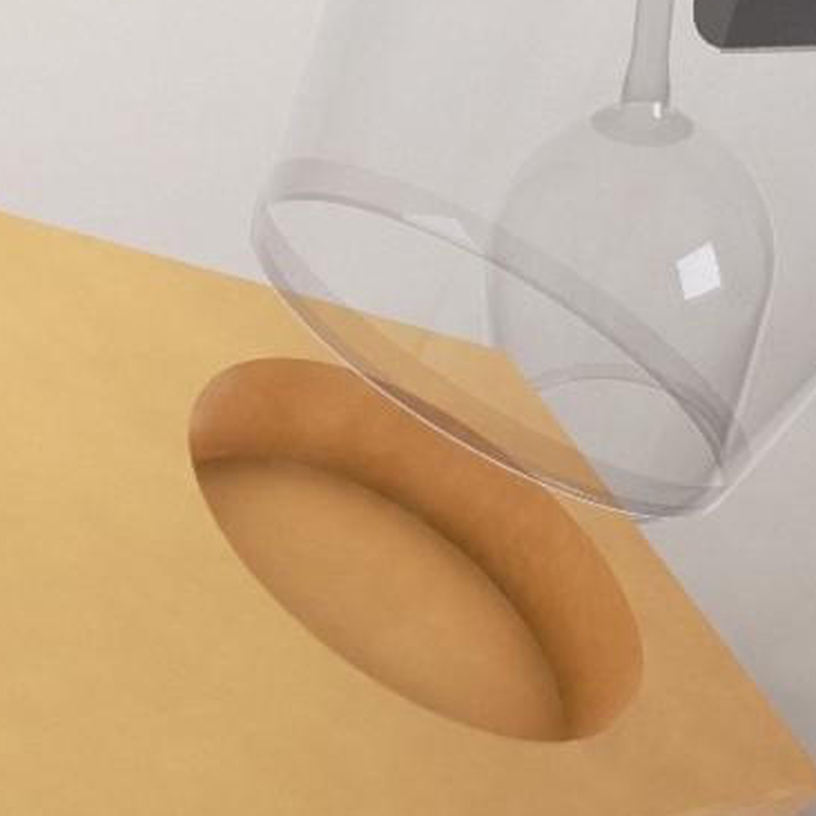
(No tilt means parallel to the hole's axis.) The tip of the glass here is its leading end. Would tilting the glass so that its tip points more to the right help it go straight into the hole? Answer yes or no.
no
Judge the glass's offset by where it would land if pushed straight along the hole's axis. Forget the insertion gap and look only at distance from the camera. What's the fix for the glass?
Move it toward the camera.
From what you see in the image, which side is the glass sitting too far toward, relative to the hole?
The left
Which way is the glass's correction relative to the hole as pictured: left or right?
Right
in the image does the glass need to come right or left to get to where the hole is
right
